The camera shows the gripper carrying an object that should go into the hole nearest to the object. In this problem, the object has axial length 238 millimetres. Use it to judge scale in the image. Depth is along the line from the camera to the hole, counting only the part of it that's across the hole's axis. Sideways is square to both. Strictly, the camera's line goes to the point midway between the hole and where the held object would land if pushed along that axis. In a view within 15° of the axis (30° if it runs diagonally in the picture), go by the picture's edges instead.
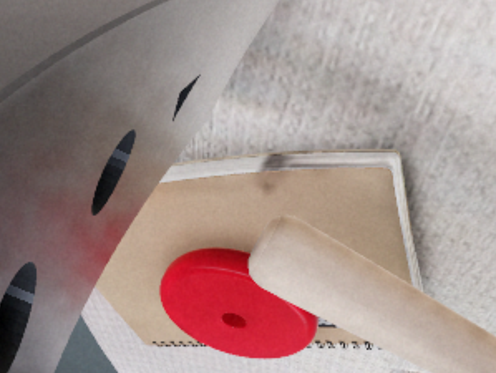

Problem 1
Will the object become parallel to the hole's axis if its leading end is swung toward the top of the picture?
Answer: no

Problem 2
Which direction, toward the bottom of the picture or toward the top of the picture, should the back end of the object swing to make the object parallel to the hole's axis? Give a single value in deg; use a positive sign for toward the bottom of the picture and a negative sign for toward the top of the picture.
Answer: -2

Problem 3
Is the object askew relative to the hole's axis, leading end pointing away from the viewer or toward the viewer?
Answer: away

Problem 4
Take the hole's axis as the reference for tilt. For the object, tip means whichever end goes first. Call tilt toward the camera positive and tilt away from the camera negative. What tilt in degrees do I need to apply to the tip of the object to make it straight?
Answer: +2°

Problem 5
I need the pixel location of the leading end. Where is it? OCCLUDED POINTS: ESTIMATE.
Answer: (258, 240)

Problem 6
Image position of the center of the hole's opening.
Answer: (113, 172)

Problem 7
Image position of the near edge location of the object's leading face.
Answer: (259, 241)

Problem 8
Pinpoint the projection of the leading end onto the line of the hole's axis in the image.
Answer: (259, 240)

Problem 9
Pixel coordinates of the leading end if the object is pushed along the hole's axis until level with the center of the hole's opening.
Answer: (114, 174)
